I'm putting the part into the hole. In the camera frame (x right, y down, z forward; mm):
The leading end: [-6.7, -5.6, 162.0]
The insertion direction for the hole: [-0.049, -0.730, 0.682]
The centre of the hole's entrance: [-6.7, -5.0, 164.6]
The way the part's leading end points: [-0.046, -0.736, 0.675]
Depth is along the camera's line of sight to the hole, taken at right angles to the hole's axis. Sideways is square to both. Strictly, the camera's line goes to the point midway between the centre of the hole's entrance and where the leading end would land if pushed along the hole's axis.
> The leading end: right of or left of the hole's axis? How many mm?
0 mm
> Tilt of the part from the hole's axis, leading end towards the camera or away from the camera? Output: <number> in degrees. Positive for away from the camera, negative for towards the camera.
-1
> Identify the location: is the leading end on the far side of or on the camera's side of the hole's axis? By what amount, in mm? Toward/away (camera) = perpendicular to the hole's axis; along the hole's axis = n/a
camera's side, 2 mm
